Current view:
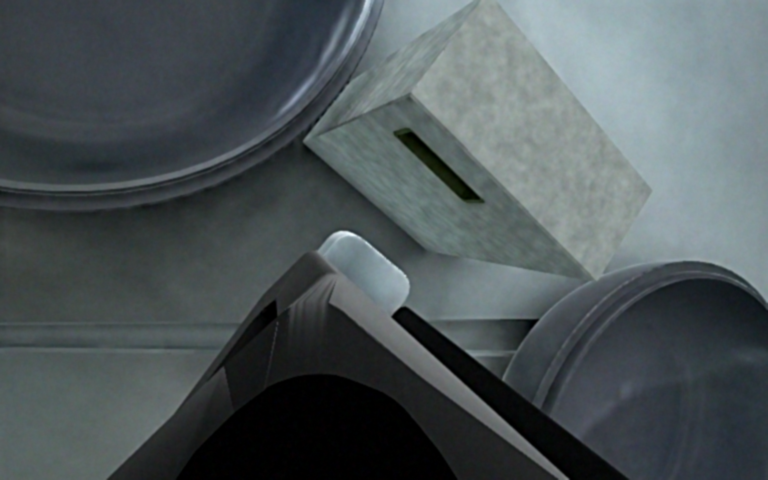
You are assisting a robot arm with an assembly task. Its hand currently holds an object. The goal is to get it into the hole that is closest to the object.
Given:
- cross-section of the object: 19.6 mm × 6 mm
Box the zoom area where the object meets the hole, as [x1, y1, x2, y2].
[280, 90, 510, 320]
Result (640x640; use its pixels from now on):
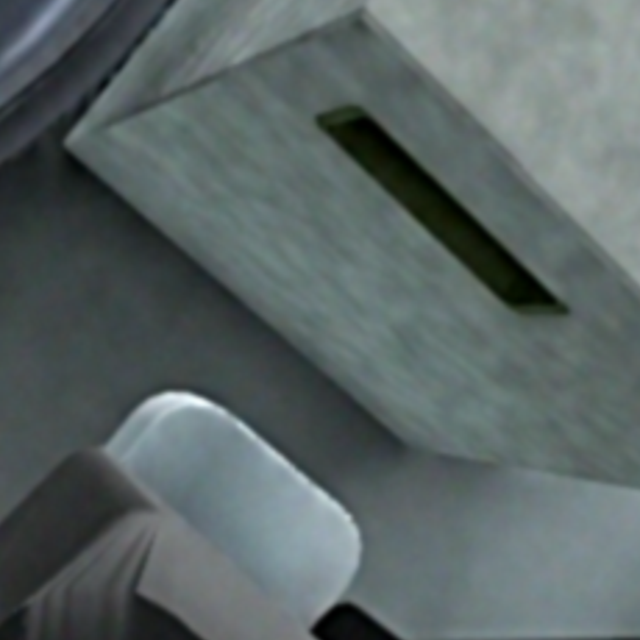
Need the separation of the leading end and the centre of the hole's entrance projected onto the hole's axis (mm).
22 mm
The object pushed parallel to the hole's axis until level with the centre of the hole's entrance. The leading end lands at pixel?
[447, 218]
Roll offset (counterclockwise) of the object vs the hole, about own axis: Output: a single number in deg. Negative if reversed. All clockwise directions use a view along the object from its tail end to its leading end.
-1
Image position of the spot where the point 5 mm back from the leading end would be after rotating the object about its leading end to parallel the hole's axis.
[235, 512]
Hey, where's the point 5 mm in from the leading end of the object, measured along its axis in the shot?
[233, 511]
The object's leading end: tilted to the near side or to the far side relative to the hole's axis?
near side
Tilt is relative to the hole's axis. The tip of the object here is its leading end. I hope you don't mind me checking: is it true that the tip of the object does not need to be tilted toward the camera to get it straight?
Yes
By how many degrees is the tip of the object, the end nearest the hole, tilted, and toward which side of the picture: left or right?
2° to the right
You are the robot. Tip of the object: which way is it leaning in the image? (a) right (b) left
a
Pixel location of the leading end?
[275, 456]
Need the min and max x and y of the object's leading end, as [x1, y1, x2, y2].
[173, 376, 377, 535]
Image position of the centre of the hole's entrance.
[442, 216]
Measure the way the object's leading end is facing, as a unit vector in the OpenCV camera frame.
[0.61, -0.79, 0.12]
